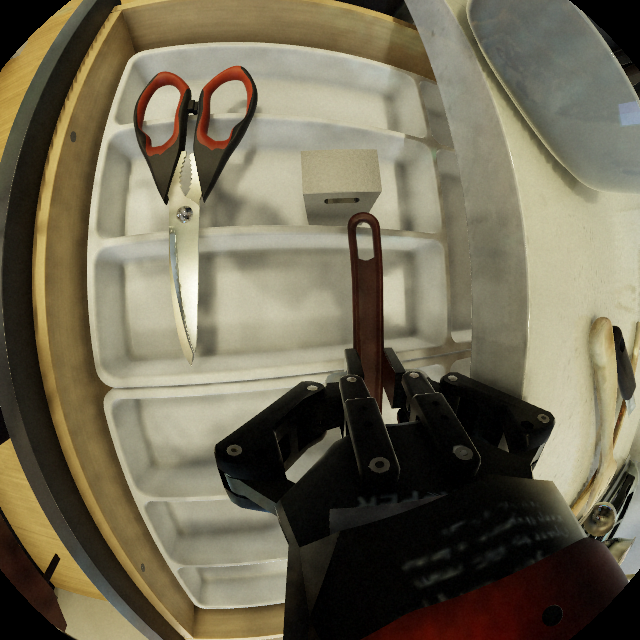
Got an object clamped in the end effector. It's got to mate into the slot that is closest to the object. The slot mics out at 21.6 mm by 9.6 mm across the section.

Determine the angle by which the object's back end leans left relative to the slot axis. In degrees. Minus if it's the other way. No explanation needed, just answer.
0

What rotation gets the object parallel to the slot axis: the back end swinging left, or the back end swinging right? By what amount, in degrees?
0°

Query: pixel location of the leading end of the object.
(362, 212)

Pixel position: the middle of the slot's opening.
(341, 200)

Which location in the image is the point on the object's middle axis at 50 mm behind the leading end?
(367, 294)

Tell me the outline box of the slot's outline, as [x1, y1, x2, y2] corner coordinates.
[324, 197, 360, 203]

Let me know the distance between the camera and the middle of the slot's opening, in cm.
17.5 cm

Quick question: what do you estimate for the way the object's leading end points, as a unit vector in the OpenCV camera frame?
[-0.05, -0.99, -0.10]

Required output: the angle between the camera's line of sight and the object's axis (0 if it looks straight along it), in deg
74°

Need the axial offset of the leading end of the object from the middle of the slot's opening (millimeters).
8 mm

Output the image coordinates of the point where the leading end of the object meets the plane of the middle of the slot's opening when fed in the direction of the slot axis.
(361, 200)

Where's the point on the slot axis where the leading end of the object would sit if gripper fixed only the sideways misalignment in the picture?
(342, 212)
